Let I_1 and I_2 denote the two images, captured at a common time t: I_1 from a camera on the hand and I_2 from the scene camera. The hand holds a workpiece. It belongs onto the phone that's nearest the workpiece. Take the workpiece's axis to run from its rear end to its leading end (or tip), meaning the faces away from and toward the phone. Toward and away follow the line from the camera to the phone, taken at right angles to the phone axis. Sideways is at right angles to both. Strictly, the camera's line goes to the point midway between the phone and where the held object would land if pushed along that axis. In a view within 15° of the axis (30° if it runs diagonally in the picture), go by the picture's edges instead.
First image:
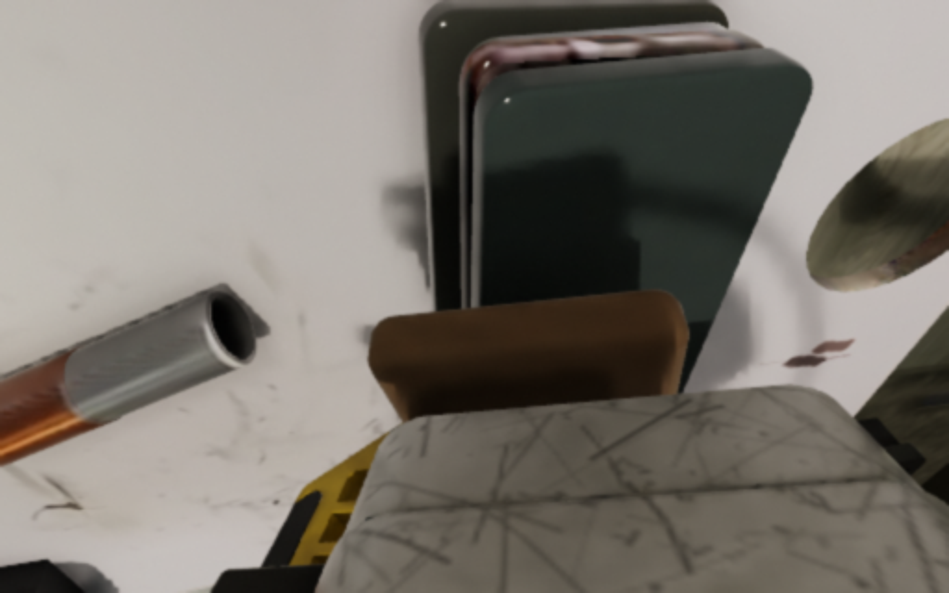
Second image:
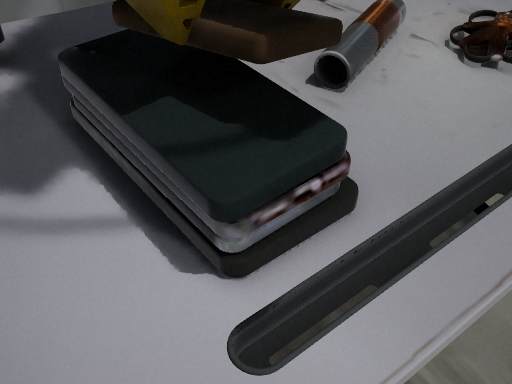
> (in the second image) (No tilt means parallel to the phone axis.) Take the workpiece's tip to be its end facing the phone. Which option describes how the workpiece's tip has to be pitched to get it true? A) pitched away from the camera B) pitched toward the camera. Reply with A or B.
A

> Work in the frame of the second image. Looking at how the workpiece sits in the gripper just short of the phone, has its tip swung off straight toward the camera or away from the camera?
Its tip has swung 13° toward the camera.

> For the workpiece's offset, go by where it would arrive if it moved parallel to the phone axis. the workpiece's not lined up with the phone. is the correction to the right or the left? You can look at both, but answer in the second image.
to the left

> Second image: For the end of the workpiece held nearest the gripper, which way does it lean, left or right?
right

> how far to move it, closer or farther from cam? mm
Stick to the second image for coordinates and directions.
closer, 15.0 mm

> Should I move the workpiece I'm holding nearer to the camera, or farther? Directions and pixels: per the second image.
I should move it nearer.
